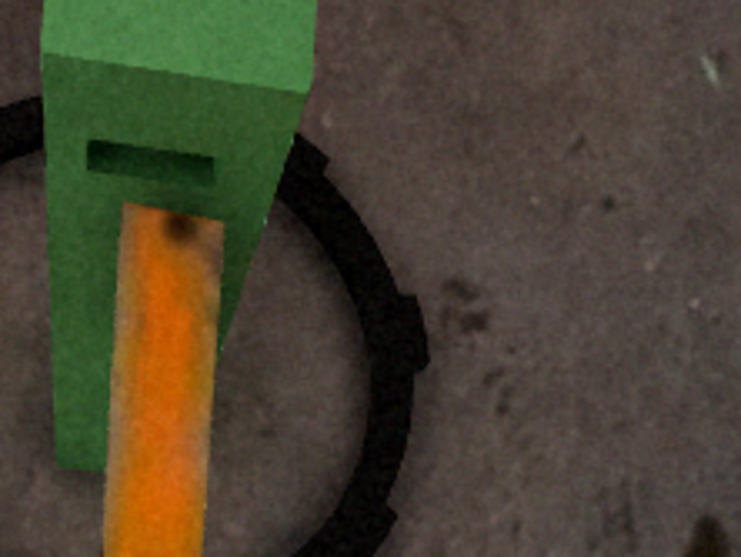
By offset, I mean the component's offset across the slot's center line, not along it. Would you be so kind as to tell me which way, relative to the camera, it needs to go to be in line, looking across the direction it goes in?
Toward the camera

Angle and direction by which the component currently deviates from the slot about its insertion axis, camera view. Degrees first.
7° clockwise

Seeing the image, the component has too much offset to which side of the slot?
The right

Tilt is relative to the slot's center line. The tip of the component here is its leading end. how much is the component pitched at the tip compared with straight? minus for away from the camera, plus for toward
+6°

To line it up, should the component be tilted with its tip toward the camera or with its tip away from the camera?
Tilt it 6° with its tip away from the camera.

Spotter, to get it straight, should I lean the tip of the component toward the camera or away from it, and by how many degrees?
Away from the camera, 6°
